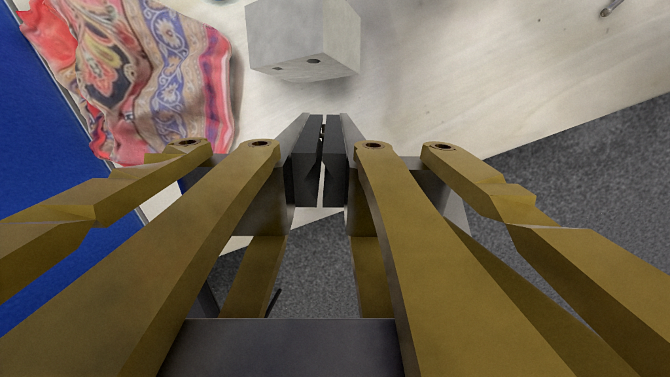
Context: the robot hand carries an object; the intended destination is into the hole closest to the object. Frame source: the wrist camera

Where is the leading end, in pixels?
[324, 124]

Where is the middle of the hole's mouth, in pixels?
[313, 61]

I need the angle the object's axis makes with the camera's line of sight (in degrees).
84 degrees

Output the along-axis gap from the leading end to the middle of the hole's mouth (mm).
34.7 mm

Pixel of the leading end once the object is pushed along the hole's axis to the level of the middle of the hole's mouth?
[322, 60]

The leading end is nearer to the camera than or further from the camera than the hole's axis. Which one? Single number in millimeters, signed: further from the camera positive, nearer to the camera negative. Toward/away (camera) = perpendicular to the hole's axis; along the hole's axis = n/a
-2.2

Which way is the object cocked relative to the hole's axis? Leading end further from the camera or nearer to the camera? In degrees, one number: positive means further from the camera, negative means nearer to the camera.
2

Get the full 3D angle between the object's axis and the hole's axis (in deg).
2 degrees
